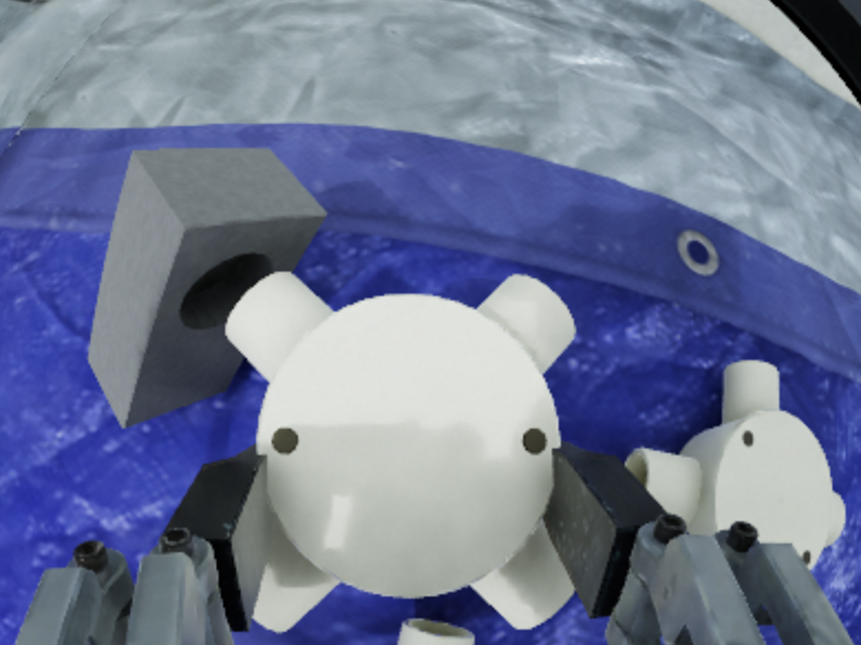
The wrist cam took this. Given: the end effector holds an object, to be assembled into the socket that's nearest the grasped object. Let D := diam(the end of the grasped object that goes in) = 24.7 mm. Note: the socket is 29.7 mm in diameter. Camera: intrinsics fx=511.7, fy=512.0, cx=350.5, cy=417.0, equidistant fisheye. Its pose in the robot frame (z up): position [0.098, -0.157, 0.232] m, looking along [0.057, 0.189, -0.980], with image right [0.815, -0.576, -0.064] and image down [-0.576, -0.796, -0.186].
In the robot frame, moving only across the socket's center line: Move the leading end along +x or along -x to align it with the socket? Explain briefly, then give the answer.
Move right ≈ -5.2 mm, along [1.00, 0.00, 0.02]
Move to the far side ≈ -1.5 mm, along [0.02, 0.00, -1.00]
x: -5.2 × 1.0 + -1.5 × 0.02 = -5.2 mm
Answer: -x

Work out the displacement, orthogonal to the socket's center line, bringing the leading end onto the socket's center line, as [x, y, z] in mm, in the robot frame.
[-5.2, 0.0, 1.4]

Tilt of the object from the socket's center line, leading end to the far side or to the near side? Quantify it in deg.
4° to the near side

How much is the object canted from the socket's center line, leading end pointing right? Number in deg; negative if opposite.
-9

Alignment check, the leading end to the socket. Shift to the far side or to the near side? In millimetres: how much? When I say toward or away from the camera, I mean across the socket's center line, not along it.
1.5 mm to the near side

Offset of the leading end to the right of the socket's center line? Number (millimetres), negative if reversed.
5.2

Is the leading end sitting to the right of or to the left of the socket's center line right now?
Right

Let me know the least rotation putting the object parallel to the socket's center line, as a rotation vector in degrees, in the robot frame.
[-3, 0, -9]

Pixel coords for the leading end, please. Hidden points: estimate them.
[259, 305]

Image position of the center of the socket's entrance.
[227, 293]

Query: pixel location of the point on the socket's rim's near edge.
[210, 269]

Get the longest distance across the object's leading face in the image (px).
91

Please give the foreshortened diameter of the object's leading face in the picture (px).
35

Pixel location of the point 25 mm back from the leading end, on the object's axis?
[323, 368]

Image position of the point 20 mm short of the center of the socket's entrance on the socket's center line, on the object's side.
[265, 347]

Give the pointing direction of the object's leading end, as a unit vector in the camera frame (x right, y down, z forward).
[-0.70, -0.70, 0.12]

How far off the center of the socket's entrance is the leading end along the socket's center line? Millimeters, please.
8.1 mm

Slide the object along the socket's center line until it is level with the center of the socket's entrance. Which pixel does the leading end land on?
[244, 284]
